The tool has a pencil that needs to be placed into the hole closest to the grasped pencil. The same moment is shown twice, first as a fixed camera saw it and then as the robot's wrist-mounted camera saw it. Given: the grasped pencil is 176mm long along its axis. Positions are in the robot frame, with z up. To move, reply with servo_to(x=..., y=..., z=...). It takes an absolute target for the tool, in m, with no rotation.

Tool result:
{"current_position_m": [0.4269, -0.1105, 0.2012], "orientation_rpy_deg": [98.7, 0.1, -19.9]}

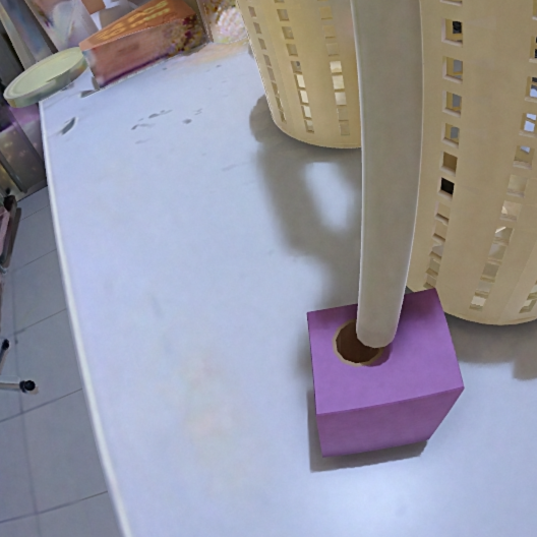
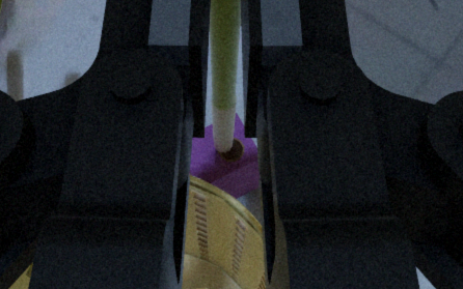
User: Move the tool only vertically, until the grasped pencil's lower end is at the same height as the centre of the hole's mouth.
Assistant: servo_to(x=0.4269, y=-0.1105, z=0.1966)
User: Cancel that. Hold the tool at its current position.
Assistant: servo_to(x=0.4269, y=-0.1105, z=0.2012)
